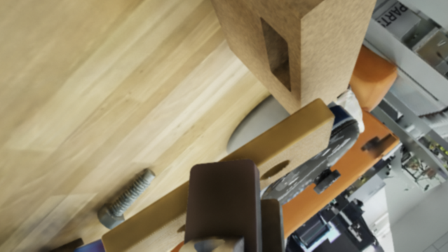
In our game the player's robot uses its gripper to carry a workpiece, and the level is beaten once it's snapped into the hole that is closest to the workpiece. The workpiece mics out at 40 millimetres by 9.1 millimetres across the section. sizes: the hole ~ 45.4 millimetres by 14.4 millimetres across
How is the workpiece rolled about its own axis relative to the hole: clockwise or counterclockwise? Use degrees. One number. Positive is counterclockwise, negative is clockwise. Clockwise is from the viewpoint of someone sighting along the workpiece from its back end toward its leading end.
+2

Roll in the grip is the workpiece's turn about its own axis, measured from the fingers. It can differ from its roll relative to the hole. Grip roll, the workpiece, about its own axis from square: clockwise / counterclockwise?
clockwise

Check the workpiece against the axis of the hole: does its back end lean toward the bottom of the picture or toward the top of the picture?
up

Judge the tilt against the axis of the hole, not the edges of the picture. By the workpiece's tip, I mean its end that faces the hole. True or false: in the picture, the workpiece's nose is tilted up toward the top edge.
False

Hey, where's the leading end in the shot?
(324, 124)

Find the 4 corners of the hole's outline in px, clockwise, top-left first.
(259, 15), (287, 42), (291, 93), (270, 71)

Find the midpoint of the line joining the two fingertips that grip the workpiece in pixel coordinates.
(243, 183)

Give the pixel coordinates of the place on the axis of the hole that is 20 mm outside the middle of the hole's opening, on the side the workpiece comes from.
(238, 90)

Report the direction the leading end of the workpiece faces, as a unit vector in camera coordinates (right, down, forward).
[0.85, -0.53, 0.05]

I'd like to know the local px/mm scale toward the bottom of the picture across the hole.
2.5

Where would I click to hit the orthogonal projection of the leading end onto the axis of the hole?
(274, 62)

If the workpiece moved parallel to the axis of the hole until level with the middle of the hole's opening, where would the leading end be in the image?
(328, 121)
